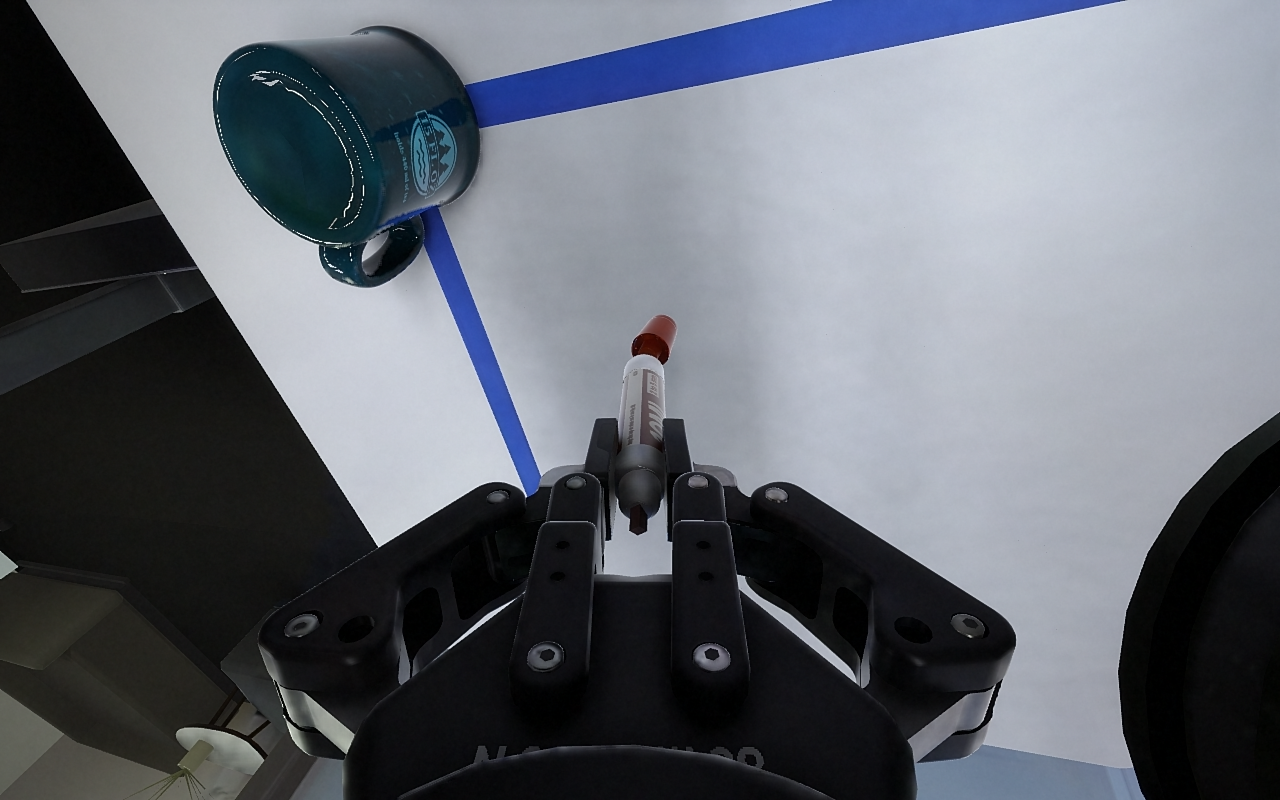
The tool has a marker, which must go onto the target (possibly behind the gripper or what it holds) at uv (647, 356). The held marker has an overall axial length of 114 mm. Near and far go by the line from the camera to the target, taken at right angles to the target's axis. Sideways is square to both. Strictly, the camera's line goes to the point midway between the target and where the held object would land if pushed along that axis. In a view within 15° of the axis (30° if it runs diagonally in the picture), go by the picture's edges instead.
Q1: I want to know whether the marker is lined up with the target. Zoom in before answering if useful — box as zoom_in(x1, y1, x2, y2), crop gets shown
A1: zoom_in(600, 340, 700, 440)
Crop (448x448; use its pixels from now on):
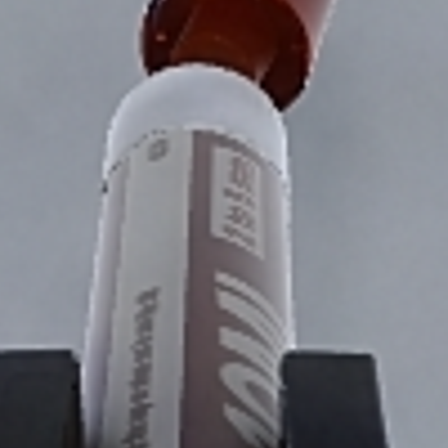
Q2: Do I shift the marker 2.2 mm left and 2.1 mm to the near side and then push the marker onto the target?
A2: Not yet. Tilt the marker's back end 9 degrees left and 17 degrees to the far side, pivoting on its leading end. Then make that move, and push it straight on.
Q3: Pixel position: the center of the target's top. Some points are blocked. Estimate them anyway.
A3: (210, 75)
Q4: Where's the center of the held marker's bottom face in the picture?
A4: (197, 147)
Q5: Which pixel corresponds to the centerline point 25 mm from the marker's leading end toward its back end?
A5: (193, 249)
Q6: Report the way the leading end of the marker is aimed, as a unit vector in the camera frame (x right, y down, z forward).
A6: [0.02, -0.41, 0.91]
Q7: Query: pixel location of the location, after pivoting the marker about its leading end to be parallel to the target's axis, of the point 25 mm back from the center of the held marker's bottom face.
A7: (120, 291)
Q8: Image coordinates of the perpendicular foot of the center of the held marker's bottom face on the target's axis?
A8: (185, 121)
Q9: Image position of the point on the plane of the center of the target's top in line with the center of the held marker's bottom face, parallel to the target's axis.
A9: (222, 100)
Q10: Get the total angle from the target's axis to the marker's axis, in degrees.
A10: 19
